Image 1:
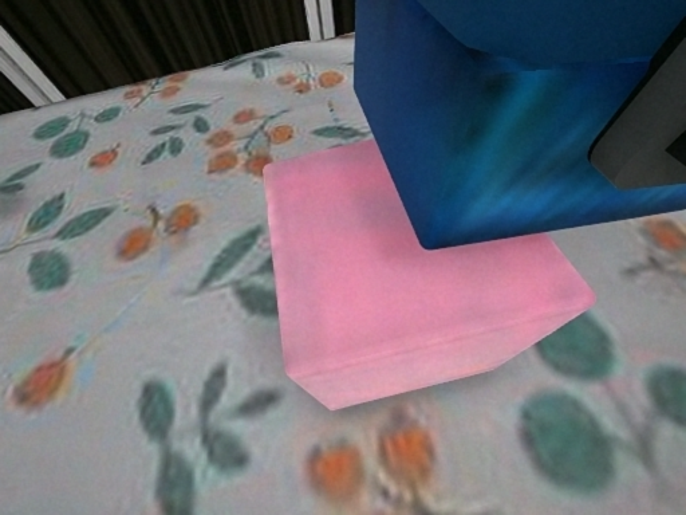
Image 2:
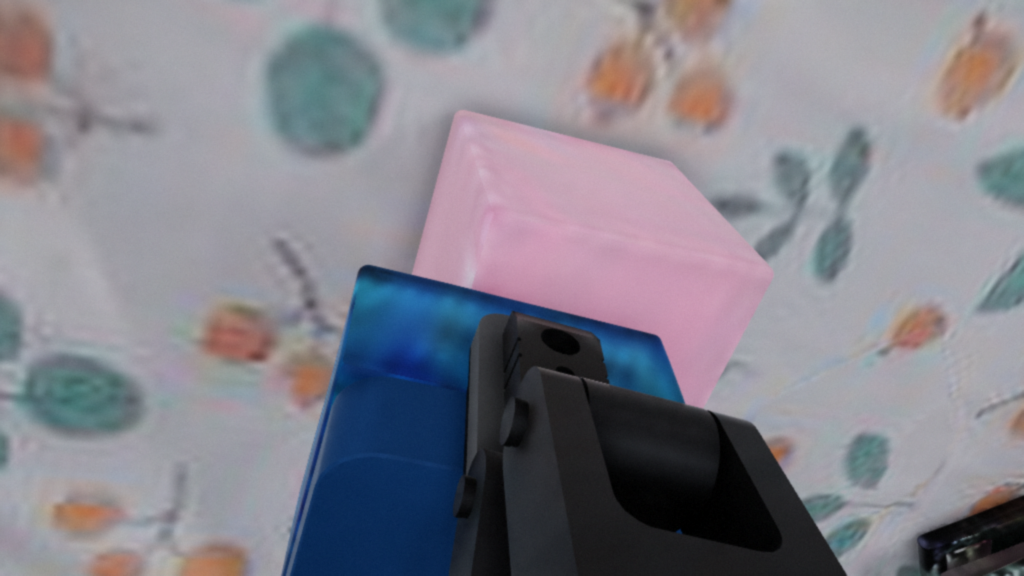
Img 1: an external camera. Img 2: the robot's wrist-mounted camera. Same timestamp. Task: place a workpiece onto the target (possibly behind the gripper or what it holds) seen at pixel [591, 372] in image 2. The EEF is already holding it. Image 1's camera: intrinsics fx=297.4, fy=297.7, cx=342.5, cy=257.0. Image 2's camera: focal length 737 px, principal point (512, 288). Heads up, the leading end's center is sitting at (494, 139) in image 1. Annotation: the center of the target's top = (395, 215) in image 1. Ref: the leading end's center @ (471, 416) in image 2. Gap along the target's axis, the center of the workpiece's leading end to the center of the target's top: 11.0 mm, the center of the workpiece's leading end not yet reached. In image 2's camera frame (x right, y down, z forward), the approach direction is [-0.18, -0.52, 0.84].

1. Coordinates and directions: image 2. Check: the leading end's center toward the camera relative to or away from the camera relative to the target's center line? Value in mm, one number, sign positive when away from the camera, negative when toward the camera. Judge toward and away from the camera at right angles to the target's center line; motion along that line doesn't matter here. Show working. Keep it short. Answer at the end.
Image 2: leading end at (471, 416), target at (591, 372)
Image 1: leading end at (494, 139), target at (395, 215)
Let g be the gap along the axis, d the offset away from image 2's camera, and s the offset to the right in image 2
s ≈ -29.0 mm
In image 2 it looks -1.5 mm out along the axis: 0.66 g + 0.74 d + 0.09 s = -1.5
In image 1 it looks 24.0 mm across the axis (right is positive): -0.8 d - 0.6 s = 24.0
Solving: g = 10.9 mm, d = -8.3 mm
Answer: -8.3
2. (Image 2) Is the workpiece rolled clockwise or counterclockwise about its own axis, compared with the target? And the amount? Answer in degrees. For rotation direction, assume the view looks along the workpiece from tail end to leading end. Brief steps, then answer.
Across its leading end, its midline runs from (327, 386) to (604, 444)
Matched to the target, that would run from (326, 389) to (605, 441)
So it's rolled about 1° clockwise
Answer: 1° clockwise
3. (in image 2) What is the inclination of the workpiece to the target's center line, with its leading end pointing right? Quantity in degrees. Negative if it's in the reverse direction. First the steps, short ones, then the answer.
Leading end at (471, 416)
10 mm back along its center line: (472, 448)
If it were straight, that would be at (478, 448)
The difference has a component of 5.1 px left
At about 4.82 px/mm, that's 5.1 / 4.82 = 1.1 mm
Its tail end leans asin(1.1 / 10) = 6° that way, so its leading end points right
Answer: 6
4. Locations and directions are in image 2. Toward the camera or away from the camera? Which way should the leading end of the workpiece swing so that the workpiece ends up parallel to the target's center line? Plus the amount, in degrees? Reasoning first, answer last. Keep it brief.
If it were straight, the workpiece would be seen about 42° from end-on
It's seen about 41° from end-on
Its tail end leans 42 - 41 = 1° toward the camera, so its leading end points away from the camera
Answer: 1° toward
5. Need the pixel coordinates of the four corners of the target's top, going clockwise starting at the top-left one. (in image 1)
(261, 161), (461, 116), (603, 299), (284, 380)
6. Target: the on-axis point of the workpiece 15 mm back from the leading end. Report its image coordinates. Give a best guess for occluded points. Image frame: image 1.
(523, 78)
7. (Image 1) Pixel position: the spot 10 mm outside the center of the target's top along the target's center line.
(397, 188)
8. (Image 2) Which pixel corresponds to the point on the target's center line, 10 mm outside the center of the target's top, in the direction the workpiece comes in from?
(603, 399)
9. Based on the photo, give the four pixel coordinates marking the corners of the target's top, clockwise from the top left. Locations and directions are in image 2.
(493, 213), (781, 271), (663, 490), (413, 467)
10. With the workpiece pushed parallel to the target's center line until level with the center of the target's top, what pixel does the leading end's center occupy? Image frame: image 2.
(465, 384)
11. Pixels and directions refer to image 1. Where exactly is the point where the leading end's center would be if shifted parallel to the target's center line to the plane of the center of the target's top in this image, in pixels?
(482, 171)
